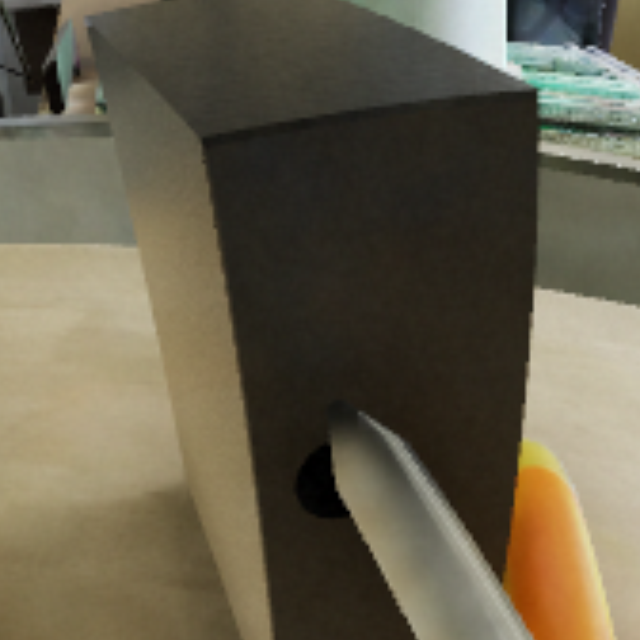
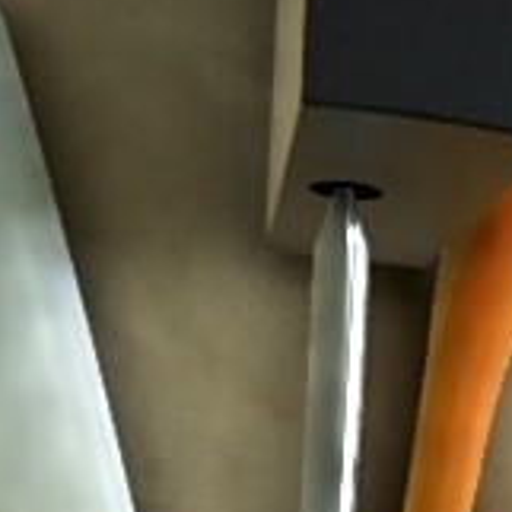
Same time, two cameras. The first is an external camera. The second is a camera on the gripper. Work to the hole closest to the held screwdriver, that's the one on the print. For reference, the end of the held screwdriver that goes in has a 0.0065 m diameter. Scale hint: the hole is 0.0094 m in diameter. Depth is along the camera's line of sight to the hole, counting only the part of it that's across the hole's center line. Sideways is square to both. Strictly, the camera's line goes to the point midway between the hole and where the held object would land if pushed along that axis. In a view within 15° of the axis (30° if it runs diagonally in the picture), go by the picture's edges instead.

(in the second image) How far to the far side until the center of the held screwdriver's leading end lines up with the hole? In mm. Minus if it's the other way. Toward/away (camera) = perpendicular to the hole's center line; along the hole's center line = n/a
+9.5
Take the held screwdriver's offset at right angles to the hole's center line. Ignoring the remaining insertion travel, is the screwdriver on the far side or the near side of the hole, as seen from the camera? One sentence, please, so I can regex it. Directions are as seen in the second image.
It is on the near side.
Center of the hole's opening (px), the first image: (345, 478)
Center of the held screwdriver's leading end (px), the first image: (337, 410)
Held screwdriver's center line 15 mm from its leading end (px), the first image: (413, 531)
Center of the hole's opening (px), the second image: (346, 190)
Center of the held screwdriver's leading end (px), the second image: (344, 189)
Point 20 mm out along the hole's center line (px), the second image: (337, 334)
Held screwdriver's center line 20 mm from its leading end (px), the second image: (338, 343)
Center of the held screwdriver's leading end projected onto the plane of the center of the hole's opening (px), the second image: (345, 170)
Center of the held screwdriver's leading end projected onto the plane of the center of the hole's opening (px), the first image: (327, 393)
